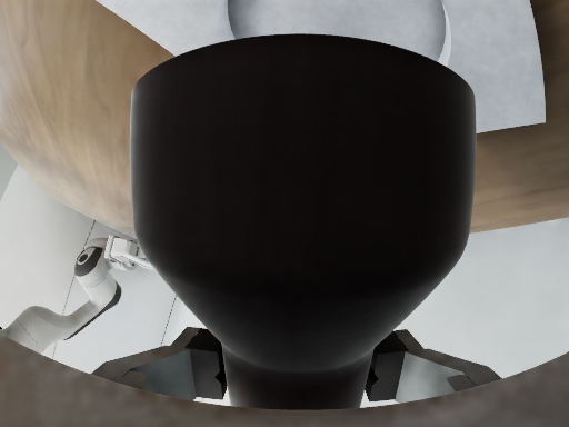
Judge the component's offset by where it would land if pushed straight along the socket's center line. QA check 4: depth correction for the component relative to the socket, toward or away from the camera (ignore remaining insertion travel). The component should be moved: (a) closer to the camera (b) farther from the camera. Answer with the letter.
b
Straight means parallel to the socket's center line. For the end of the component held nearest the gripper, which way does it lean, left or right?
right
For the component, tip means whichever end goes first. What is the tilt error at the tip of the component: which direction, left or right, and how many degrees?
Left, 16°
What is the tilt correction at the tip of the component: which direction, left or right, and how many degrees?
Right, 16°
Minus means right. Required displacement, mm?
-1.5 mm
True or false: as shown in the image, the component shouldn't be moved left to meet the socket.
True
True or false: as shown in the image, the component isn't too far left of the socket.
False
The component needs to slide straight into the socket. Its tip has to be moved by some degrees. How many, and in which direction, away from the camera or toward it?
31 degrees, away from the camera.
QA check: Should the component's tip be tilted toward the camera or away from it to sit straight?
The tip should be tilted 31° away from the camera.
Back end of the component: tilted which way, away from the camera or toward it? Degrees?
Away from the camera, 31°
